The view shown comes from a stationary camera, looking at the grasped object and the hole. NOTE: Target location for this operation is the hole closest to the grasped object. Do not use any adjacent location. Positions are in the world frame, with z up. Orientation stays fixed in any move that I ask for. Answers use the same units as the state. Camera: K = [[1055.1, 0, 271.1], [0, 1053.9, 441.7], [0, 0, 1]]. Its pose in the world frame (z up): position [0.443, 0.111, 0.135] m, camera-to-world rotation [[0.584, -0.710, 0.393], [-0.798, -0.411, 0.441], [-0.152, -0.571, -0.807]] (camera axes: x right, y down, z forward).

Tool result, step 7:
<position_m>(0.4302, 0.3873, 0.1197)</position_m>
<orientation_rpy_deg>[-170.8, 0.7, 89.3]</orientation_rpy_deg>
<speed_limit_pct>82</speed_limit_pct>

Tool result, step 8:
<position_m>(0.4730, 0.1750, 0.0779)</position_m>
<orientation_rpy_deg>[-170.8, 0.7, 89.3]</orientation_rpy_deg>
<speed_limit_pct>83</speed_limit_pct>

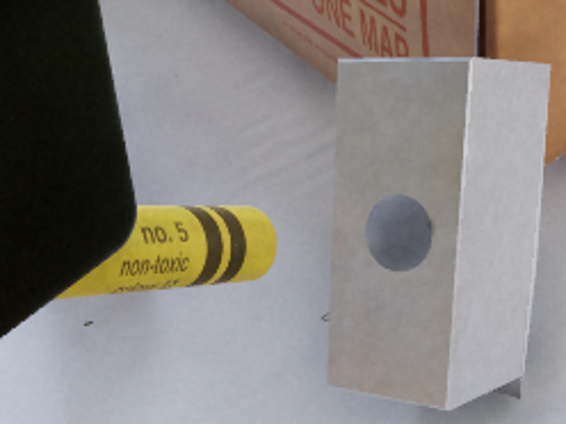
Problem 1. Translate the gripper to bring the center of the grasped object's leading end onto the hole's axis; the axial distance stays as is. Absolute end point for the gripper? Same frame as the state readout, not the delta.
(0.4718, 0.1750, 0.0762)

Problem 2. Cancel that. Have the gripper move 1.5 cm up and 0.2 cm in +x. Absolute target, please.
(0.4750, 0.1750, 0.0929)

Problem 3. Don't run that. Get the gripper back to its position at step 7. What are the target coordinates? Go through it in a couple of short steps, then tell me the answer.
Now at (0.4730, 0.1750, 0.0779)
Move by (-0.0428, 0.2123, 0.0418)
x: 0.4730 - 0.0428 = 0.4302
y: 0.1750 + 0.2123 = 0.3873
z: 0.0779 + 0.0418 = 0.1197
Answer: (0.4302, 0.3873, 0.1197)

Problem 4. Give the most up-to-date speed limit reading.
83%
